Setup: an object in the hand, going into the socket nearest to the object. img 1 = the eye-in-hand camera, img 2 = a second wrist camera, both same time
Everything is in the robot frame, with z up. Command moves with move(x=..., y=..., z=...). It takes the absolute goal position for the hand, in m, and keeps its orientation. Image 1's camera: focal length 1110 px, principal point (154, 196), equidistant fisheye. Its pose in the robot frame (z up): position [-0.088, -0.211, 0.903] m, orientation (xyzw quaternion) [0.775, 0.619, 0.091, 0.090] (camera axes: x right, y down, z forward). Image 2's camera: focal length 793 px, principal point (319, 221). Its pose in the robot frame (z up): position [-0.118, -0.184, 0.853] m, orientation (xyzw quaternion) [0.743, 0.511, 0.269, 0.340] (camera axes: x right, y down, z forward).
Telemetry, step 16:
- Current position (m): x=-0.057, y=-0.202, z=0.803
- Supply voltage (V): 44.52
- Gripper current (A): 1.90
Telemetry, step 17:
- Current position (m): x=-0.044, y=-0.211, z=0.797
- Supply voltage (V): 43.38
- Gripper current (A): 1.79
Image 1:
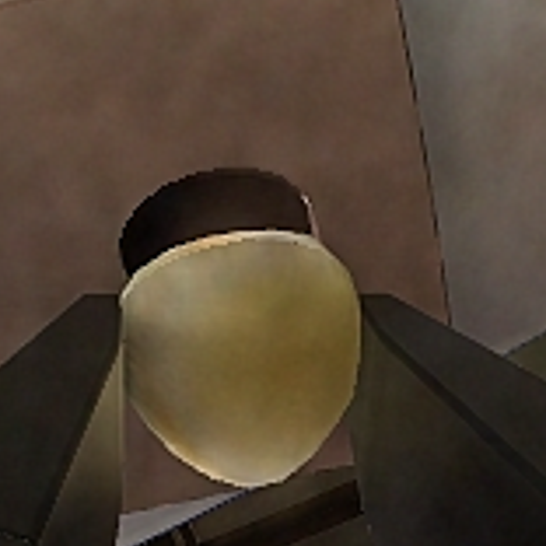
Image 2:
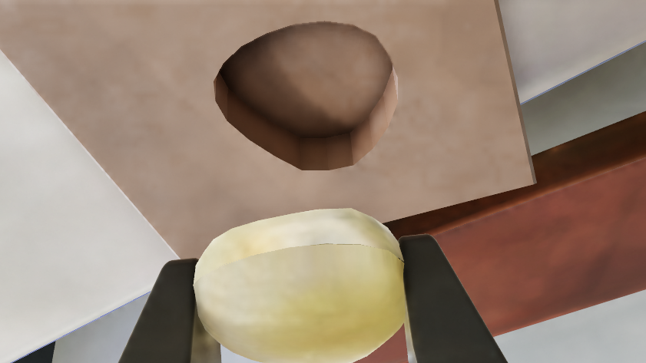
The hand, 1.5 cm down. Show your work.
Now at x=-0.044, y=-0.211, z=0.797
Move by x=0.000, y=0.000, z=-0.015
x: -0.044 + 0.000 = -0.044
y: -0.211 + 0.000 = -0.211
z: 0.797 - 0.015 = 0.782
Final answer: move(x=-0.044, y=-0.211, z=0.782)
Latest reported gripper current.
1.79 A
